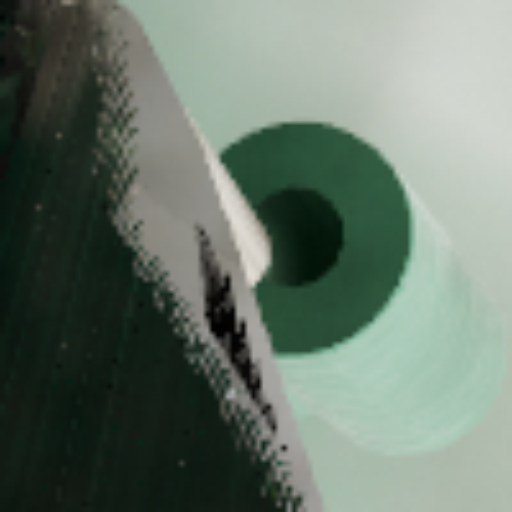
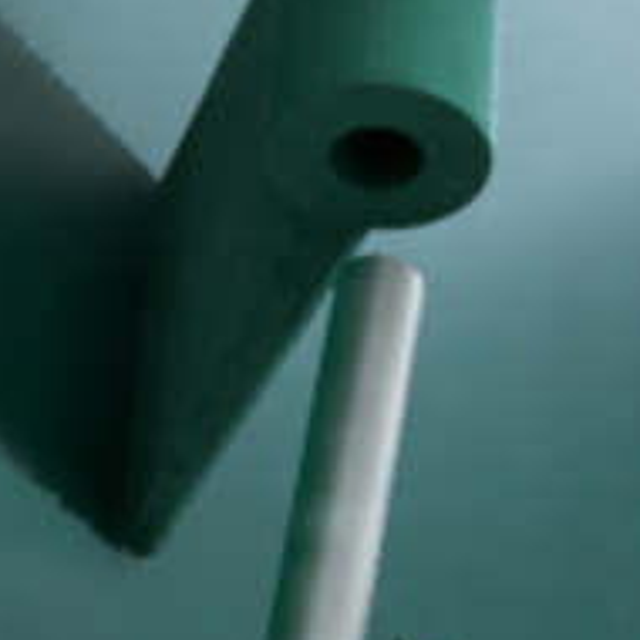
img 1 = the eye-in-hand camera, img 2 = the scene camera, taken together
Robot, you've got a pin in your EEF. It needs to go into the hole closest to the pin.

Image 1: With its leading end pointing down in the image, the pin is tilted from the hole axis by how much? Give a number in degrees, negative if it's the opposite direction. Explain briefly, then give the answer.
Leading end at (225, 256)
10 mm back along its center line: (188, 203)
If it were straight, that would be at (187, 221)
The difference has a component of 17.6 px up in the image
At about 15.59 px/mm, that's 17.6 / 15.59 = 1.1 mm
Its tail end leans asin(1.1 / 10) = 6° that way, so its leading end points down in the image
Answer: 6

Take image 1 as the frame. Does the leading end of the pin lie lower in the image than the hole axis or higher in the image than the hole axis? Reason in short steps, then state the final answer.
Leading end at (225, 256), hole at (294, 237)
Gap along the axis ≈ 7.5 mm
Pushed straight in, it lands at (252, 281)
Its miss has a component of 42.1 px down in the image
Scale that way ≈ 14.53 px/mm
Offset = 42.1 / 14.53 = 2.9 mm
Answer: Lower
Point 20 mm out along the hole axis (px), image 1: (222, 163)
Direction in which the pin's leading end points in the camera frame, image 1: [0.22, 0.41, 0.88]
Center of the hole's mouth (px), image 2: (376, 158)
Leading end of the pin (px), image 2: (381, 277)
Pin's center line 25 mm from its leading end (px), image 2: (329, 559)
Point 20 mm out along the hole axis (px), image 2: (362, 388)
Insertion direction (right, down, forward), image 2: [0.09, -0.78, 0.63]
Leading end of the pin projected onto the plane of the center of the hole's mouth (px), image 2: (386, 195)
